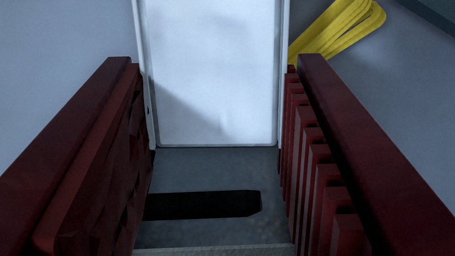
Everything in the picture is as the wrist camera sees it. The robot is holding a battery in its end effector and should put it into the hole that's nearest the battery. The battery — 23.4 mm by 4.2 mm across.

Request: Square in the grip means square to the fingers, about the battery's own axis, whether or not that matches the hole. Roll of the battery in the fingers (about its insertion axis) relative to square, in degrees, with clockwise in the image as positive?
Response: 2.2°
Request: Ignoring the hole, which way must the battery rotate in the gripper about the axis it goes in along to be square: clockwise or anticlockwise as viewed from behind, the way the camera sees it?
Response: anticlockwise
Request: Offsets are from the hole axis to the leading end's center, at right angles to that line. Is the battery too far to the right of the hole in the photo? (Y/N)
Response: Y
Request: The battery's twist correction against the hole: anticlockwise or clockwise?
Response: The twist correction is anticlockwise.
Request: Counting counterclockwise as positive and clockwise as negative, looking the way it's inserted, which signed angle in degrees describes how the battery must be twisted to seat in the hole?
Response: 2.5°
